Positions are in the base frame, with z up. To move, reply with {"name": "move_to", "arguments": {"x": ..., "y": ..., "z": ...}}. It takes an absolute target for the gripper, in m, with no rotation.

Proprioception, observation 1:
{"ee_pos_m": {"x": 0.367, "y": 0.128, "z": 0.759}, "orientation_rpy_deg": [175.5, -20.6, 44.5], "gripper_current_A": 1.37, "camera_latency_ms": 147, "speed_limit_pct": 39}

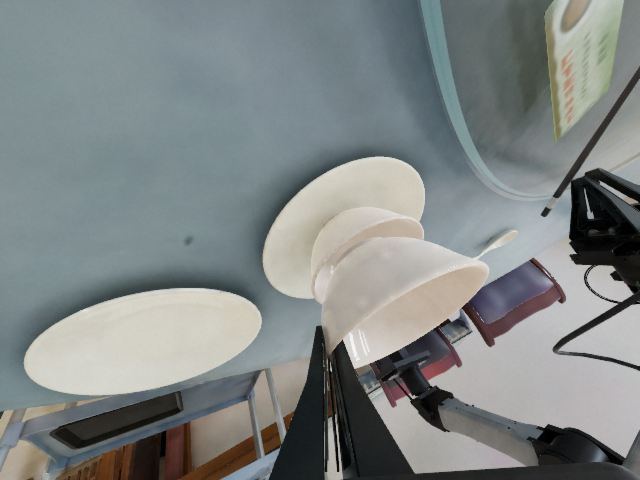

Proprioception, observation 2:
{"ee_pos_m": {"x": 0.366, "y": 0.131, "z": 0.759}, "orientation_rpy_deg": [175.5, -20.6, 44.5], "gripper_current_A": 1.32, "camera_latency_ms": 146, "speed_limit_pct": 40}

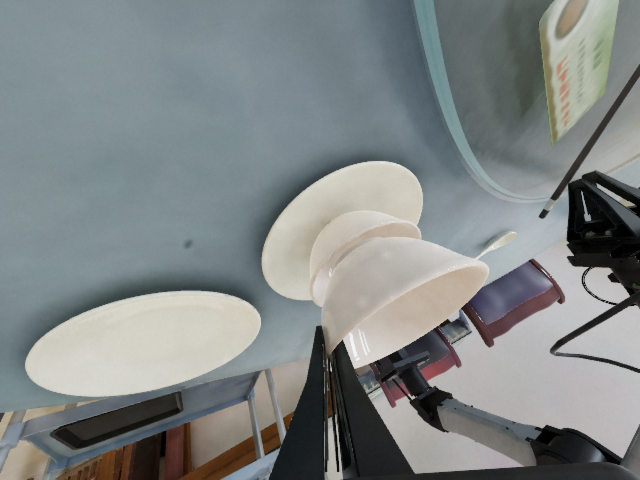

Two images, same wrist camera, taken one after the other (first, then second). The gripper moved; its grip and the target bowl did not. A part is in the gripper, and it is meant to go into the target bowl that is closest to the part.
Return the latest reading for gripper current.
1.32 A

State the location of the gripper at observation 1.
{"x": 0.367, "y": 0.128, "z": 0.759}
